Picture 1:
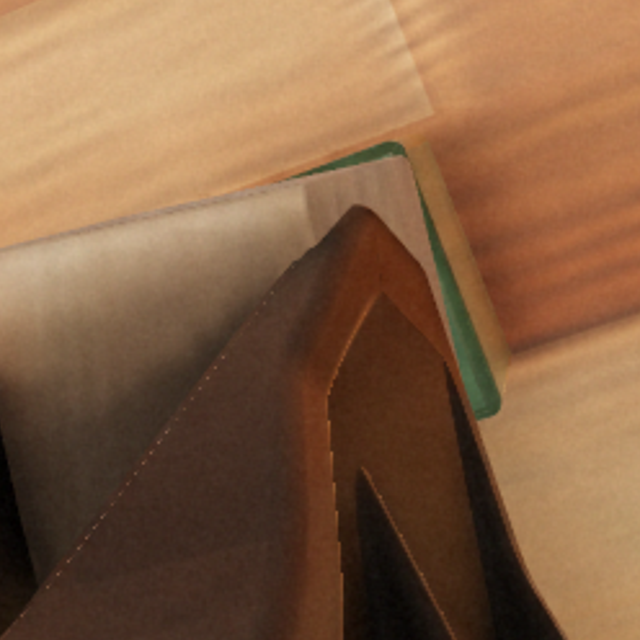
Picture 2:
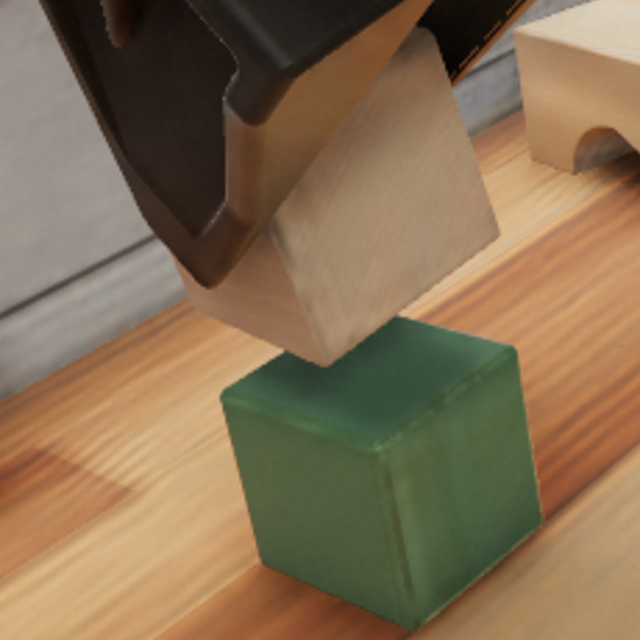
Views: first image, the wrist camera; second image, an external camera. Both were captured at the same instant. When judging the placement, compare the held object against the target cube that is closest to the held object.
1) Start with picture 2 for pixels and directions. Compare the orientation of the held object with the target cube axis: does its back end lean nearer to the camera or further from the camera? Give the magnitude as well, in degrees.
Nearer, 4.8 degrees
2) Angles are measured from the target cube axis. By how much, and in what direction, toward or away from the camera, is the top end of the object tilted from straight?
4.8° toward the camera
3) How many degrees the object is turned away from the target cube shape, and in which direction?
7.7° clockwise
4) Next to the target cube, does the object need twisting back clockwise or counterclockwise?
counterclockwise
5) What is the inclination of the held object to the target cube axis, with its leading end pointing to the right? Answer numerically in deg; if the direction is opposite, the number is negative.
8.3
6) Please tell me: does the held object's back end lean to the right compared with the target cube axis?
No
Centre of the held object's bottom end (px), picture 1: (295, 339)
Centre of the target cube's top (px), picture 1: (320, 320)
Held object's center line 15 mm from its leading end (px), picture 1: (236, 373)
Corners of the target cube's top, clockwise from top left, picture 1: (144, 230), (398, 135), (507, 415), (244, 499)
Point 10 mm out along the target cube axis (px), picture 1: (303, 337)
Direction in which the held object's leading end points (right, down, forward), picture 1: [0.42, -0.04, 0.91]
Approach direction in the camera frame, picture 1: [0.26, -0.02, 0.97]
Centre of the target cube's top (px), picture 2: (366, 366)
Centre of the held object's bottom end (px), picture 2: (346, 276)
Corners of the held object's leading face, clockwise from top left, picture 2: (194, 312), (360, 197), (504, 240), (329, 372)
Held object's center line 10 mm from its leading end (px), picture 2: (321, 211)
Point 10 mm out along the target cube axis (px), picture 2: (353, 299)
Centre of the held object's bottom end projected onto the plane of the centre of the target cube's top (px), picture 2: (363, 366)
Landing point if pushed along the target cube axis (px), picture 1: (318, 316)
